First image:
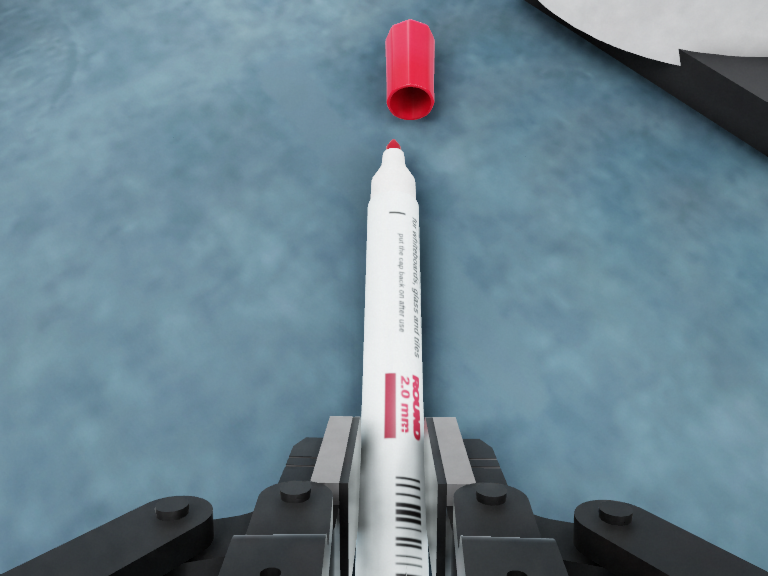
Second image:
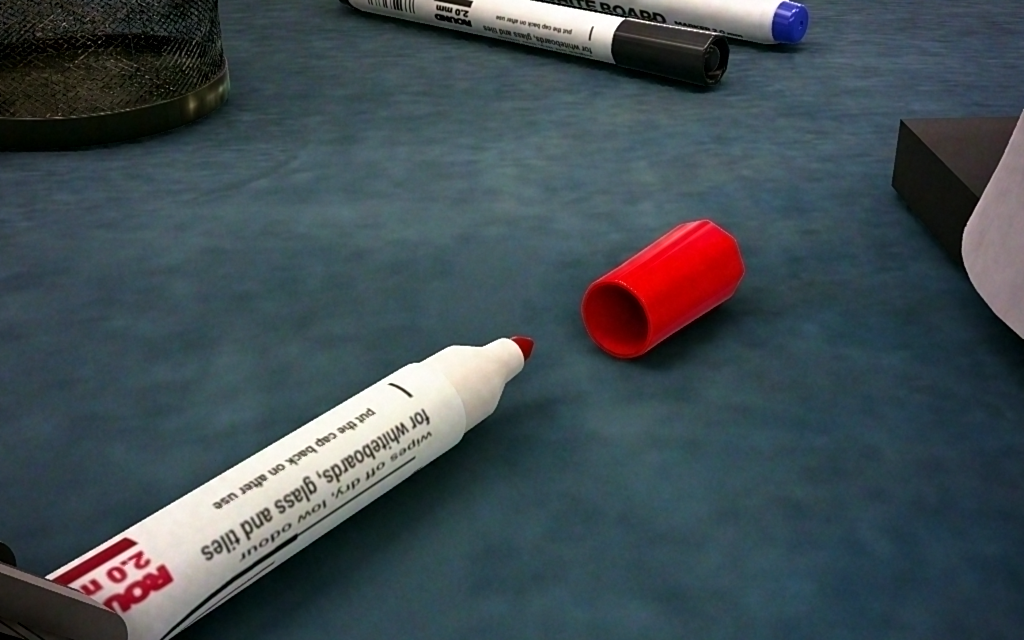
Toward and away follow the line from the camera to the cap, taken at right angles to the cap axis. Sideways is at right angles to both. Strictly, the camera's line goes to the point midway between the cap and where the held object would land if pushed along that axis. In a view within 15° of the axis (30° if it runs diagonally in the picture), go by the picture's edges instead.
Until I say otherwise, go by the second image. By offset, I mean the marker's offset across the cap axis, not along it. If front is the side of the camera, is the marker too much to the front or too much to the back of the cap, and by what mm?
Too much to the back, 2.8 mm.

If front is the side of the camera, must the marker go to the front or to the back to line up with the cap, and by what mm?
To the front, 2.8 mm.

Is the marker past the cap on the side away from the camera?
Yes

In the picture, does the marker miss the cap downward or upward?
It misses upward in the picture.

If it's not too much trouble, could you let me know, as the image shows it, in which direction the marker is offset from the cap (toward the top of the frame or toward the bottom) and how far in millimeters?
Toward the top of the frame, 4.8 mm

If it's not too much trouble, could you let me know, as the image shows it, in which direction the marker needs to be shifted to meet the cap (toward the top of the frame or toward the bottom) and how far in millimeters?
Toward the bottom of the frame, 4.8 mm
